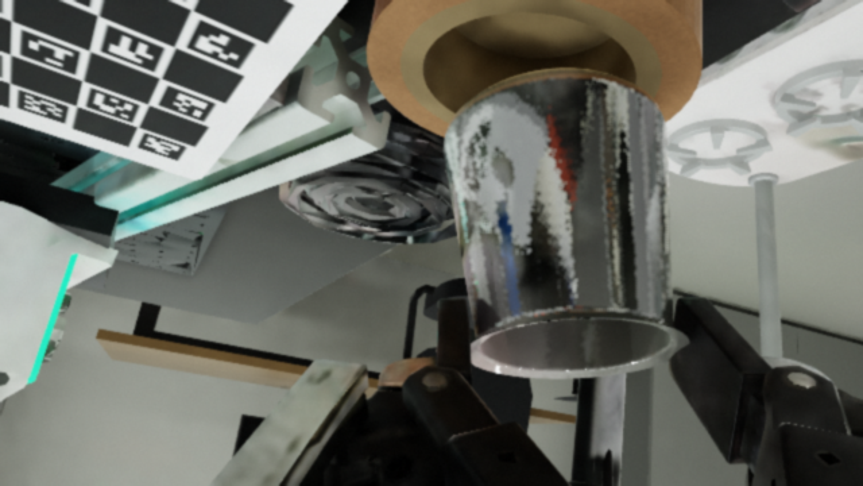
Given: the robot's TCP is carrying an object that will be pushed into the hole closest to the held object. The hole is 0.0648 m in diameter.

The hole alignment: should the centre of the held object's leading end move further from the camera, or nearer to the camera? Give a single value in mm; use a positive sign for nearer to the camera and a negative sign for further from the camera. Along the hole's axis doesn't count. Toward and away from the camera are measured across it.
-1.3
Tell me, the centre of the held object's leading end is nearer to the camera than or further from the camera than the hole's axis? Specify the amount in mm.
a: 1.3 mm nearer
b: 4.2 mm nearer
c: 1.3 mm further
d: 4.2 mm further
a
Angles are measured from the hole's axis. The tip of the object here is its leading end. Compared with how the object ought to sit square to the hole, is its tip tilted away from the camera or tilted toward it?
Away from the camera
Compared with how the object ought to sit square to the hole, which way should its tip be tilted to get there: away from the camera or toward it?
Toward it
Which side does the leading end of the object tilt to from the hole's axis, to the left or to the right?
Left
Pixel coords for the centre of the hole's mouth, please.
[526, 82]
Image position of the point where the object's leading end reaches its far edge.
[544, 180]
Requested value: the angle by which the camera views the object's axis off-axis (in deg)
55°
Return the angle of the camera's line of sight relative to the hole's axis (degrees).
57°
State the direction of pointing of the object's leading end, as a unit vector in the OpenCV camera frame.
[0.01, -0.90, 0.43]
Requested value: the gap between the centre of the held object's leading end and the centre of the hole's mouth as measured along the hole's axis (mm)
16.8 mm
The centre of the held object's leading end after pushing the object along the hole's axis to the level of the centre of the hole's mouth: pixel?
[554, 81]
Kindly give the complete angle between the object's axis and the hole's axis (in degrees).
10°
